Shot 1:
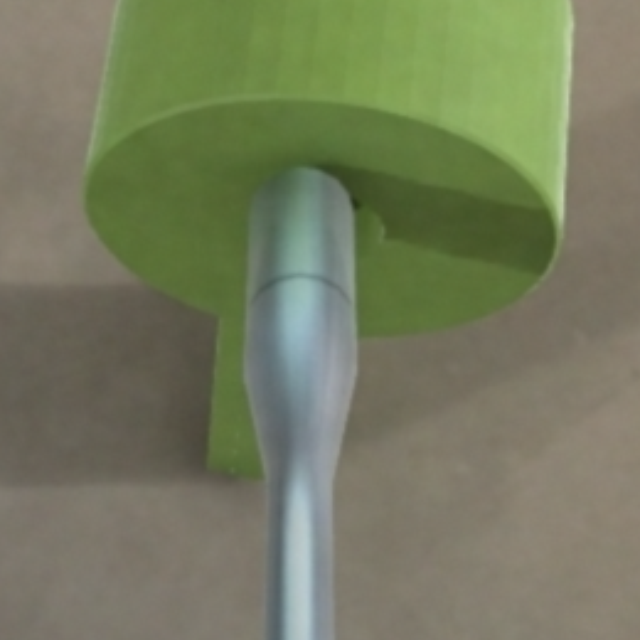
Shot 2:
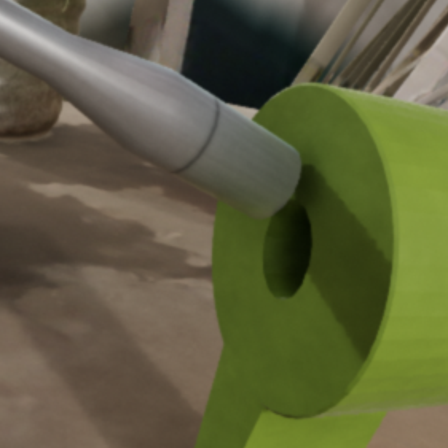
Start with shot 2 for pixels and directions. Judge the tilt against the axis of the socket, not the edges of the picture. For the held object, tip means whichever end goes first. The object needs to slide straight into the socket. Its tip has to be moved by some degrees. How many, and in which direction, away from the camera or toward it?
12 degrees, toward the camera.
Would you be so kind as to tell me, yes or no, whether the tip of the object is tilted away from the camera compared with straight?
Yes
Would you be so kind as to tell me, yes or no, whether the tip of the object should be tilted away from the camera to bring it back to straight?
No
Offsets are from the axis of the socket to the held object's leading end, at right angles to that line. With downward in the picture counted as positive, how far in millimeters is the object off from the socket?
-12.3 mm
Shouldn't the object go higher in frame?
No
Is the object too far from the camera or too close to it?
Too close to the camera, by 1.7 mm.
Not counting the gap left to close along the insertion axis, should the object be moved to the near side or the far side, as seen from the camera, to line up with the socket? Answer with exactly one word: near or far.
far
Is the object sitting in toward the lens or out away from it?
in
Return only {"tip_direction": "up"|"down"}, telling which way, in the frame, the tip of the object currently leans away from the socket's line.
{"tip_direction": "down"}
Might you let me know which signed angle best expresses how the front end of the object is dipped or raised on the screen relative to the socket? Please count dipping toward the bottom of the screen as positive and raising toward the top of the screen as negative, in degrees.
+17°
